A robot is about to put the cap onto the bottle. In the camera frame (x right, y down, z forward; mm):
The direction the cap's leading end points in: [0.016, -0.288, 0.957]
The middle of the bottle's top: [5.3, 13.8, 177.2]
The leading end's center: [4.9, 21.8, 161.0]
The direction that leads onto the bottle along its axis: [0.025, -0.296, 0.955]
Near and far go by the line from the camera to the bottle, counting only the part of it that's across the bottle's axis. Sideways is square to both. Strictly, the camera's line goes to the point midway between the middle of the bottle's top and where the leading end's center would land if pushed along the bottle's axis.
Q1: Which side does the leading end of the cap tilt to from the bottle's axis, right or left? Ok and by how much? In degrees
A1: 1 degree left

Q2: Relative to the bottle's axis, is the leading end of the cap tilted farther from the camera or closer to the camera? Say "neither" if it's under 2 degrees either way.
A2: neither

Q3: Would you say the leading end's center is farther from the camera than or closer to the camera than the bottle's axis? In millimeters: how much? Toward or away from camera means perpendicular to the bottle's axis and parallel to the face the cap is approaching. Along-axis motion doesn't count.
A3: 2.8 mm farther
